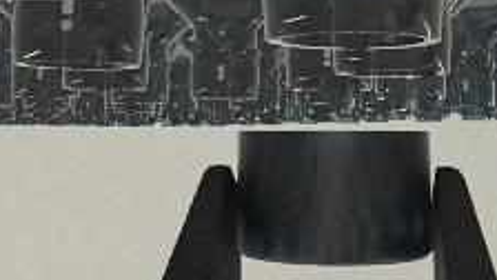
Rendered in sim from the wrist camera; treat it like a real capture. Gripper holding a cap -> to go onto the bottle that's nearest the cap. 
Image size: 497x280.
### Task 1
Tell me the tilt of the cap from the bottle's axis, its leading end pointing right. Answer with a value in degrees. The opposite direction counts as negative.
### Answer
0
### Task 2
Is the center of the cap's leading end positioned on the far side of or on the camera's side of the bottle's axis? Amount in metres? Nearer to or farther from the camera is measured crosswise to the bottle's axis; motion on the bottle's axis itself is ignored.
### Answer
Can't tell exactly from this view: probably between 0.0050 m to the far side and 0.0180 m to the far side. I'd look again from closer, or from another side.
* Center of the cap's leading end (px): (333, 131)
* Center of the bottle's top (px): (352, 41)
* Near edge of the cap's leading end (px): (332, 130)
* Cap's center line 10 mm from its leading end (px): (333, 201)
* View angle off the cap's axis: 90°
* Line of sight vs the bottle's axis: 84°
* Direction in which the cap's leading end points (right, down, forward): [0.00, -0.98, 0.21]
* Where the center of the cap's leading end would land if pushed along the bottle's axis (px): (332, 47)
